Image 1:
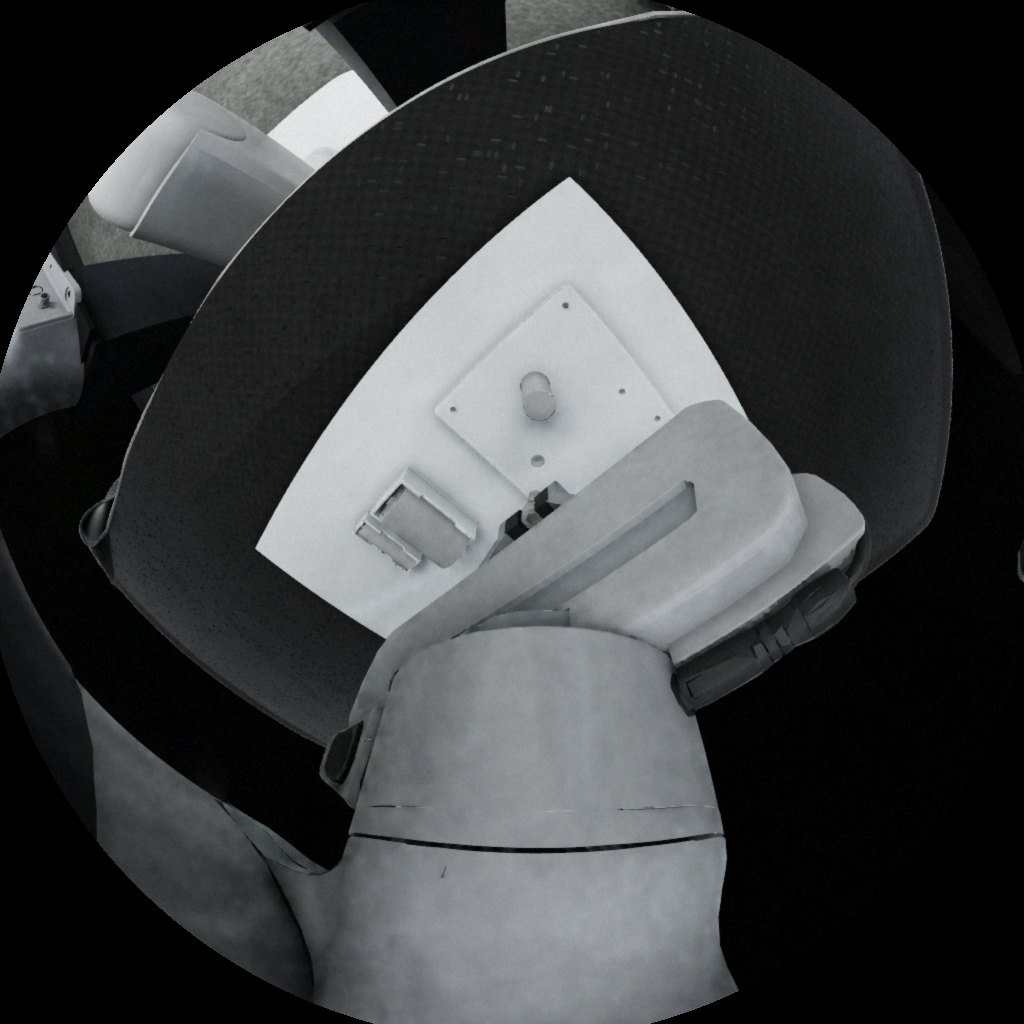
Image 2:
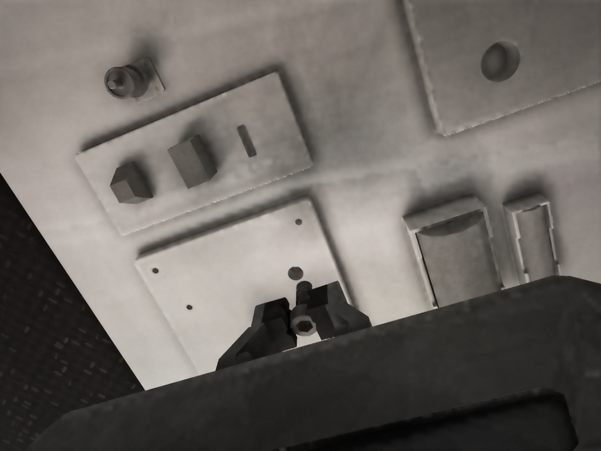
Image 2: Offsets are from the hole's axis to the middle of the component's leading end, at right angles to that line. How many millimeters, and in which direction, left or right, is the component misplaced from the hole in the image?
5 mm, right
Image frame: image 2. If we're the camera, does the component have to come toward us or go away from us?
away from us
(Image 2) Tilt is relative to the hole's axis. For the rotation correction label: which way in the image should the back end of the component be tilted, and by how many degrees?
Left, 3°
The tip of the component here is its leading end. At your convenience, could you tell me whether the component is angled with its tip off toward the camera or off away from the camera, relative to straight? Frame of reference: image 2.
Toward
